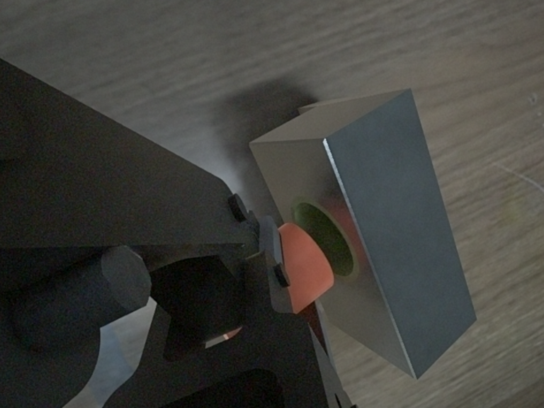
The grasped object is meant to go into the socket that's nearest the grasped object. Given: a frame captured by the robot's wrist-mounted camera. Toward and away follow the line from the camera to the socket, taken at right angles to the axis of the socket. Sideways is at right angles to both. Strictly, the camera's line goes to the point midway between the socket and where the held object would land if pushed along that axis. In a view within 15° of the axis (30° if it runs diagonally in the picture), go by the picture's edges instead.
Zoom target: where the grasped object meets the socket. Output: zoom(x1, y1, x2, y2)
zoom(280, 160, 440, 320)
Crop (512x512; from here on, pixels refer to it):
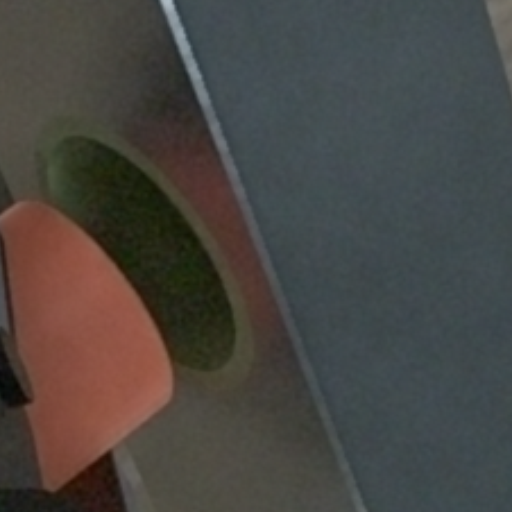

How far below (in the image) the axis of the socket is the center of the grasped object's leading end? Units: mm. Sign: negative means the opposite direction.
+1.2

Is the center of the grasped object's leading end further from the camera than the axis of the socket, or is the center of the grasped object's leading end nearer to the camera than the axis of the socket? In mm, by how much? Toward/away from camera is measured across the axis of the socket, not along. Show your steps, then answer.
Leading end at [90, 302], socket at [135, 255]
Gap along the axis ≈ 2.9 mm
Pushed straight in, it lands at [111, 286]
Its miss has a component of 37.9 px further from the camera
Scale that way ≈ 3.92 px/mm
Offset = 37.9 / 3.92 = 9.7 mm
=> further, 9.7 mm

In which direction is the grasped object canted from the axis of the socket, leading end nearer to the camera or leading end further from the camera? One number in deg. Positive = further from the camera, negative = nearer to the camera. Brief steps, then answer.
Leading end at [90, 302]
10 mm back along its center line: [13, 359]
If it were straight, that would be at [13, 357]
The difference has a component of 0.9 px further from the camera
At about 2.84 px/mm, that's 0.9 / 2.84 = 0.3 mm
Its tail end leans asin(0.3 / 10) = 2° that way, so its leading end points nearer to the camera
=> -2

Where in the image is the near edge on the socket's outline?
[185, 218]

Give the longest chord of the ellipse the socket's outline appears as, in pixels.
279 px

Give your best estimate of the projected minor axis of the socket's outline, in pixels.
112 px

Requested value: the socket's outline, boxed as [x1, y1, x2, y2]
[48, 136, 235, 371]

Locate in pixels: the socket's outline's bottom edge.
[218, 369]

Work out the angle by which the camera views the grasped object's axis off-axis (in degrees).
71°

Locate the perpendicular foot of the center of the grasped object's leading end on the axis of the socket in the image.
[112, 271]
